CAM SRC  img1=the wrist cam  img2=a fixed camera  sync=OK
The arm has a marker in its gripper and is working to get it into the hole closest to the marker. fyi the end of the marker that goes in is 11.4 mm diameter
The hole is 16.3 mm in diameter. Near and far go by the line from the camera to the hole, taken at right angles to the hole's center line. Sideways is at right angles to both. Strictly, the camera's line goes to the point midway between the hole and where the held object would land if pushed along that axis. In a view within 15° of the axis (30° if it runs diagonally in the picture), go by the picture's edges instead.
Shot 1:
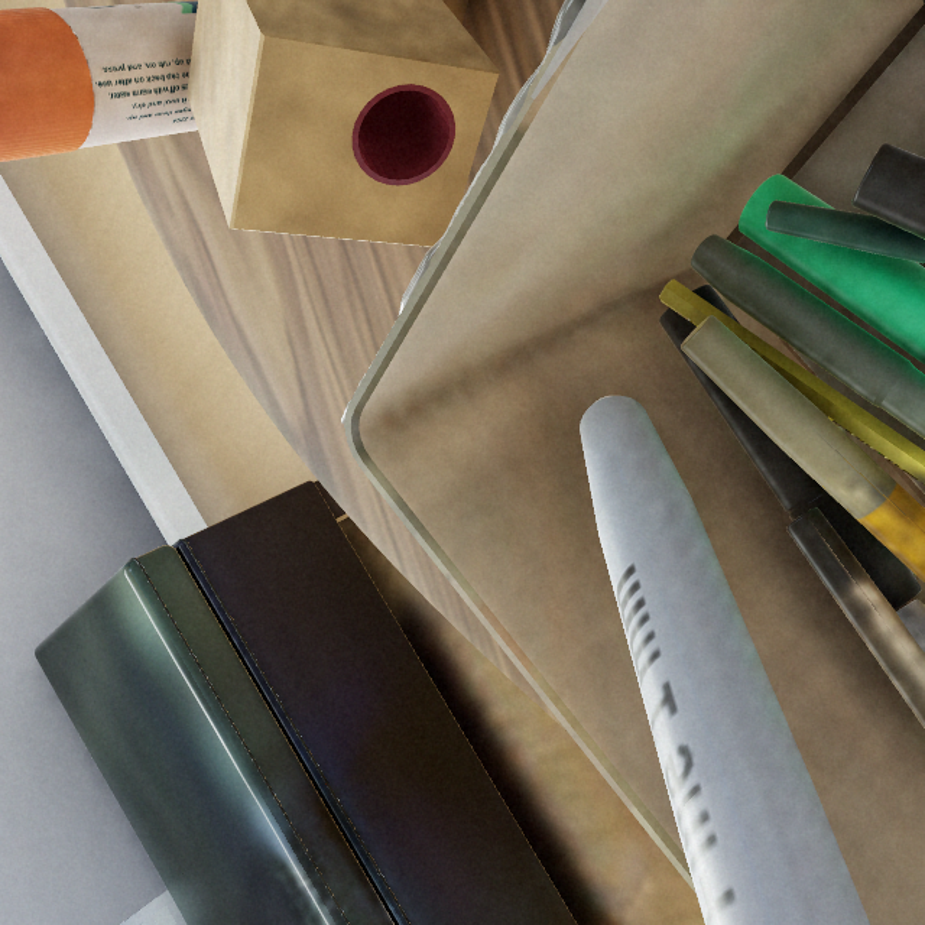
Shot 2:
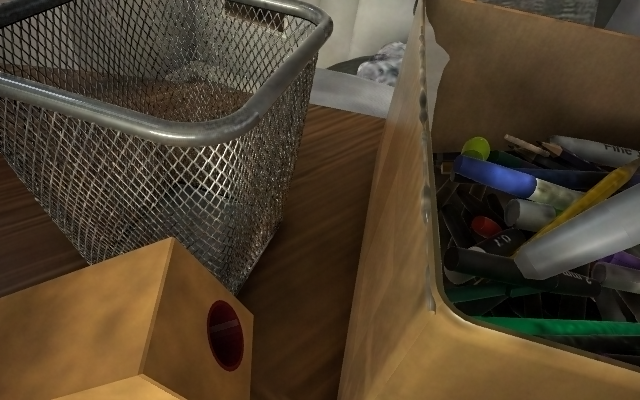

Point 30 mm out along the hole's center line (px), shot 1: (456, 223)
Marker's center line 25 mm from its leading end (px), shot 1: (653, 538)
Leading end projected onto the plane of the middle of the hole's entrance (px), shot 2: (238, 347)
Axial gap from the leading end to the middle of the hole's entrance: 75.4 mm
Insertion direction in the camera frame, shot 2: [-0.92, 0.32, 0.20]
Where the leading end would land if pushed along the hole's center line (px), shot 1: (438, 145)

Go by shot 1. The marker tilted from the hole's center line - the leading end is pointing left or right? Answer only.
Right

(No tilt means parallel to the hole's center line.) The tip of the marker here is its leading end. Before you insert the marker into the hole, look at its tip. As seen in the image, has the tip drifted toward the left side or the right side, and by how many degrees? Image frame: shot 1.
The right side, 8 degrees
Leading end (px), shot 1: (608, 411)

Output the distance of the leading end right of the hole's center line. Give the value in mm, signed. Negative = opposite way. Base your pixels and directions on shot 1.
4.2

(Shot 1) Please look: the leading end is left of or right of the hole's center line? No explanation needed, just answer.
Right
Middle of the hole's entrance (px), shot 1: (404, 136)

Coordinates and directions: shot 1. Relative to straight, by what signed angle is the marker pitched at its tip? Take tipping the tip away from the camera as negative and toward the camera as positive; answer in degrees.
-11°

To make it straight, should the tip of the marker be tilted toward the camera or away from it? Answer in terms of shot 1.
The tip should be tilted 11° toward the camera.

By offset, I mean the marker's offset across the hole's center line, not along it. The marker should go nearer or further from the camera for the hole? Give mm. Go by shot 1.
Nearer, 5.1 mm.

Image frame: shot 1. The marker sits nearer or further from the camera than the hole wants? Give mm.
Further, 5.1 mm.
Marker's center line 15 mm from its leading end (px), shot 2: (582, 239)
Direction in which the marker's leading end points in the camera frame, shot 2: [-0.80, 0.50, 0.32]
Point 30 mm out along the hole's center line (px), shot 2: (331, 304)
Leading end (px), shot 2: (519, 268)
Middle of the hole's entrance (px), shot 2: (226, 334)
